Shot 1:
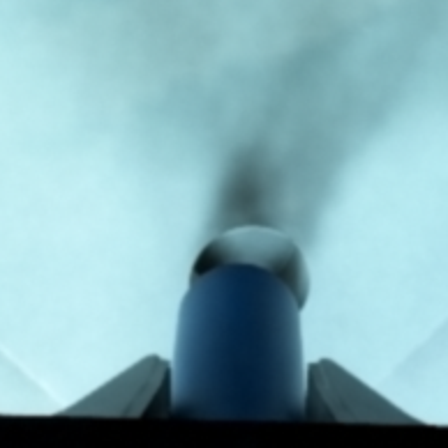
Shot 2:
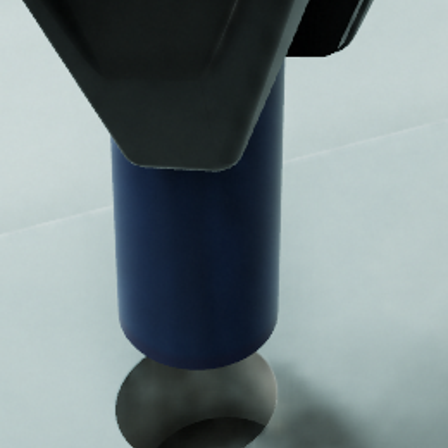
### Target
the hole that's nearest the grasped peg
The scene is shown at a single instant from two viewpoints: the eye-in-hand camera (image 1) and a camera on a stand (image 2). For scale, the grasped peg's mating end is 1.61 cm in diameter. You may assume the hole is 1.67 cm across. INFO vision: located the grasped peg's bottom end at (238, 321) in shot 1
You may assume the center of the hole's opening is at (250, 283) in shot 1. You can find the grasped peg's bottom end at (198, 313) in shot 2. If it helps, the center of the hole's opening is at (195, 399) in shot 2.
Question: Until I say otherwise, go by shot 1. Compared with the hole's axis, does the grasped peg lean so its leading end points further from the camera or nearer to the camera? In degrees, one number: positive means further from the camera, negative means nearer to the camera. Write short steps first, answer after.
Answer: If it were straight, the grasped peg would be seen about 31° from end-on
It's seen about 23° from end-on
Its tail end leans 31 - 23 = 8° nearer to the camera, so its leading end points further from the camera
Answer: +8

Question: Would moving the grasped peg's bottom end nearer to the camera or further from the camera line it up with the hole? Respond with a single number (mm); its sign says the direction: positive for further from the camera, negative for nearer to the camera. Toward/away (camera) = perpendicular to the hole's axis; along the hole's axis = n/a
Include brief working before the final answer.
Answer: Shot 1: leading end at (238, 321), hole at (250, 283)
Shot 2: leading end at (198, 313), hole at (195, 399)
Let g be the gap along the axis, d the offset away from shot 1's camera, and s the offset to the right in shot 1
s ≈ -2.6 mm
In shot 1 it looks 4.3 mm out along the axis: 0.49 g + 0.87 d + 0.01 s = 4.3
In shot 2 it looks 2.5 mm across the axis (right is positive): -0.84 d - 0.55 s = 2.5
Solving: g = 11.1 mm, d = -1.3 mm
Answer: +1.3

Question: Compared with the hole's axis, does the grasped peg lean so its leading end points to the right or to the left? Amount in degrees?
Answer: 5° right

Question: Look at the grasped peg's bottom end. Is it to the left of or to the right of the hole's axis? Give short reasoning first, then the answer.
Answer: Leading end at (238, 321), hole at (250, 283)
Gap along the axis ≈ 11.1 mm
Pushed straight in, it lands at (230, 279)
Its miss has a component of 18.5 px to the left
Scale that way ≈ 7.24 px/mm
Offset = 18.5 / 7.24 = 2.6 mm
Answer: Left
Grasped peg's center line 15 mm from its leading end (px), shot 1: (238, 373)
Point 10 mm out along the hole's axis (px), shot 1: (258, 321)
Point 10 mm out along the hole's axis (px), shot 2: (178, 337)
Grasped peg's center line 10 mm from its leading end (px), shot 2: (197, 243)
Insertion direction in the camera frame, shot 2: [0.20, 0.62, 0.76]
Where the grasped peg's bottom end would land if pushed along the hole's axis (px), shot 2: (216, 382)
